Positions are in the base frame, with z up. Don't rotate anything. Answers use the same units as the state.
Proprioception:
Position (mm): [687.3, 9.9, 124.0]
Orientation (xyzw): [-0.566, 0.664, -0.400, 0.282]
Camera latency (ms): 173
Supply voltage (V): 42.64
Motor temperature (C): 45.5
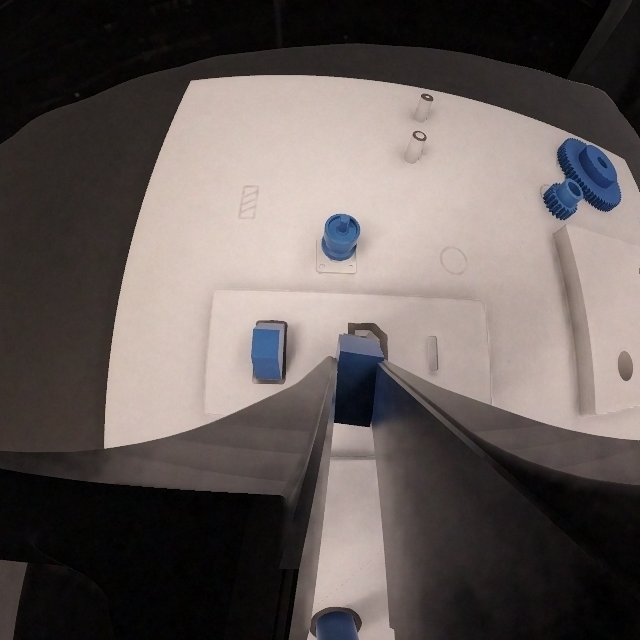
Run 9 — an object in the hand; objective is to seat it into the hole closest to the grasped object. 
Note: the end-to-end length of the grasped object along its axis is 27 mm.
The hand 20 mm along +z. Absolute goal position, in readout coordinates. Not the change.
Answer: [687.3, 9.9, 144.0]
